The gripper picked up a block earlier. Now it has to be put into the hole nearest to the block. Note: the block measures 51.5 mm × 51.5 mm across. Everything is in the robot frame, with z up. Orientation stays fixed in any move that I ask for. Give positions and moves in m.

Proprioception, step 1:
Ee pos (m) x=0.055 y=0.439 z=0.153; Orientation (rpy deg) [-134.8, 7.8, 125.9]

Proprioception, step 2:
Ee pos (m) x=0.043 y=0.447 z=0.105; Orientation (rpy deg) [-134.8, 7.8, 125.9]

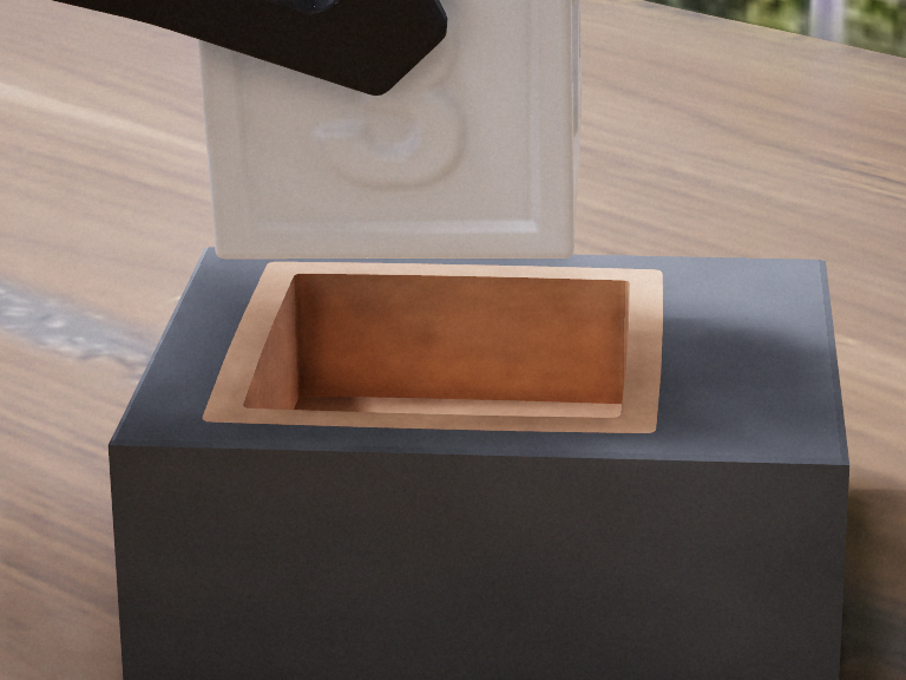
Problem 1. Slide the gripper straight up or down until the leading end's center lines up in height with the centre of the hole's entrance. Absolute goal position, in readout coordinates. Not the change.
x=0.043 y=0.447 z=0.074
